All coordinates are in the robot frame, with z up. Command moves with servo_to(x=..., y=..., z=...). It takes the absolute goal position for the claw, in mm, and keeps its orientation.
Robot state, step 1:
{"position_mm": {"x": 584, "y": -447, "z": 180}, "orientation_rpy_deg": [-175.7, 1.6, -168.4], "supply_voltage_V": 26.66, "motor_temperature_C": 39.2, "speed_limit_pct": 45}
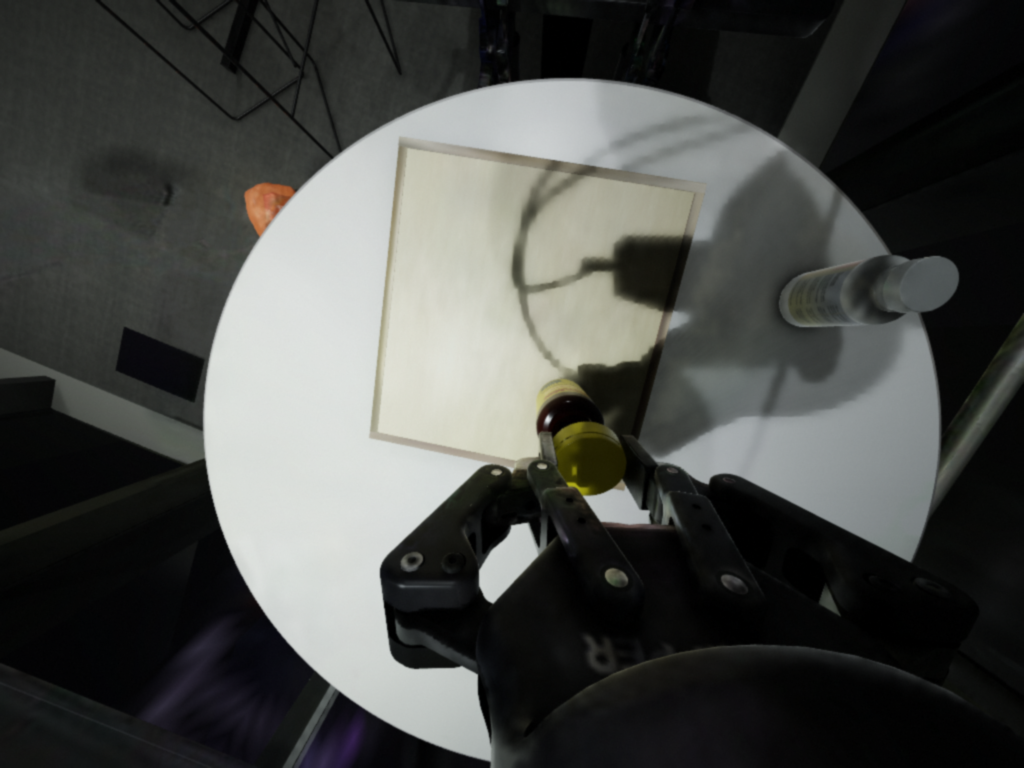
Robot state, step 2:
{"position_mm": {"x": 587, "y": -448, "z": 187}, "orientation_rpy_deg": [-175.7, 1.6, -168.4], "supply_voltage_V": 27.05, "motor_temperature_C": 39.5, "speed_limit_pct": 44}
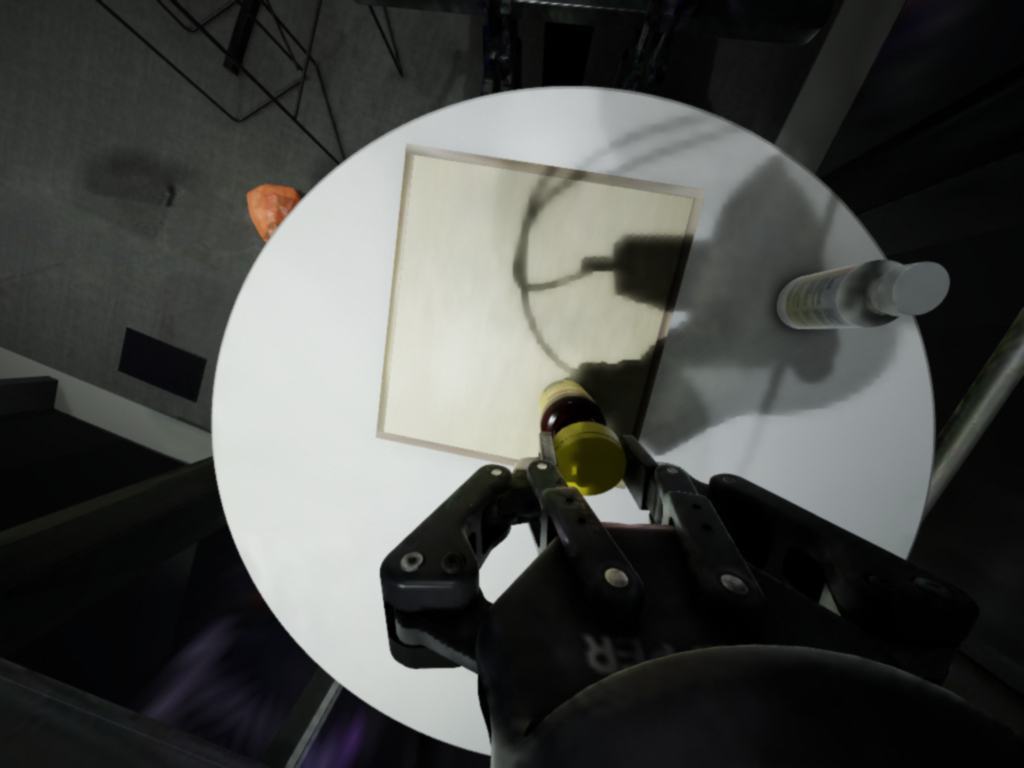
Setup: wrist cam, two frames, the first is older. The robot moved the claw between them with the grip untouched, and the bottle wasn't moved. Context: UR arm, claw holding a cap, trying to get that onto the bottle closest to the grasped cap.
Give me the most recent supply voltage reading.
27.05 V

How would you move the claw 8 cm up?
servo_to(x=587, y=-448, z=267)

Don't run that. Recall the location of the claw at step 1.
{"x": 584, "y": -447, "z": 180}

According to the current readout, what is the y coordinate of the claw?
-448 mm
